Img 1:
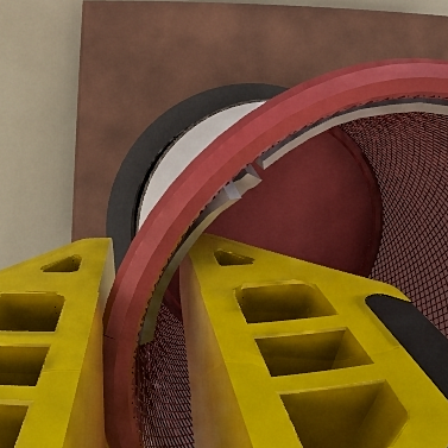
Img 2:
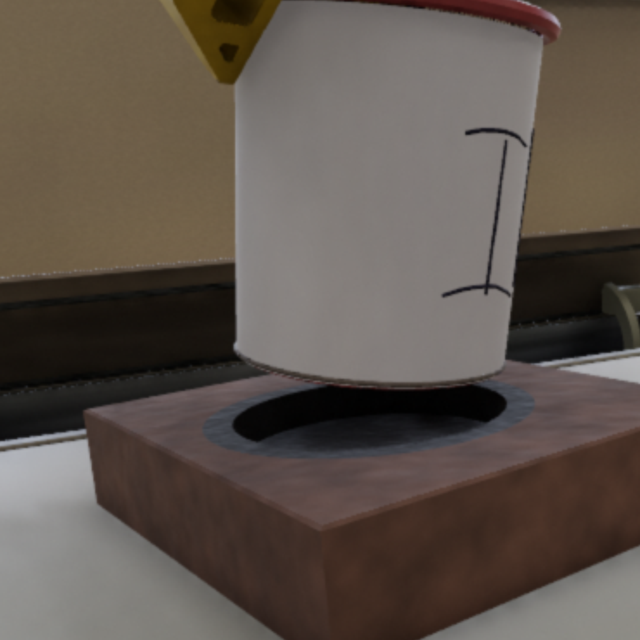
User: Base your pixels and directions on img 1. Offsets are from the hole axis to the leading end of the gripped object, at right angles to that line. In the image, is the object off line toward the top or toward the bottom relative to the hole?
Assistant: Toward the top

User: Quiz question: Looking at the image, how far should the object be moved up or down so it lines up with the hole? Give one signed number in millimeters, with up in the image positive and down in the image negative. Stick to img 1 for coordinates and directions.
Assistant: -1.8 mm

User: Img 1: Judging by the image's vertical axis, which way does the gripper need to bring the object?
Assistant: Down

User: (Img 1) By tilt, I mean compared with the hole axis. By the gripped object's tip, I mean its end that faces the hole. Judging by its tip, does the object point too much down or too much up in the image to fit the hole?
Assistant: up

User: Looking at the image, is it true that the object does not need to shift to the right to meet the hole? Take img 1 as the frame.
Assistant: Yes

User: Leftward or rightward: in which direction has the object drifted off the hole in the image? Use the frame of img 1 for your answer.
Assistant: Rightward

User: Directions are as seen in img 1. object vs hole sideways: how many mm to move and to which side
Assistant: 2.9 mm, left

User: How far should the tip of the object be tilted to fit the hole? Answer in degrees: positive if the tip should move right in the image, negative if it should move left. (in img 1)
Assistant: +5°

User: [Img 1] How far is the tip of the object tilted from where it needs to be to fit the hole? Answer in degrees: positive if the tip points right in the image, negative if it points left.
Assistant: -5°
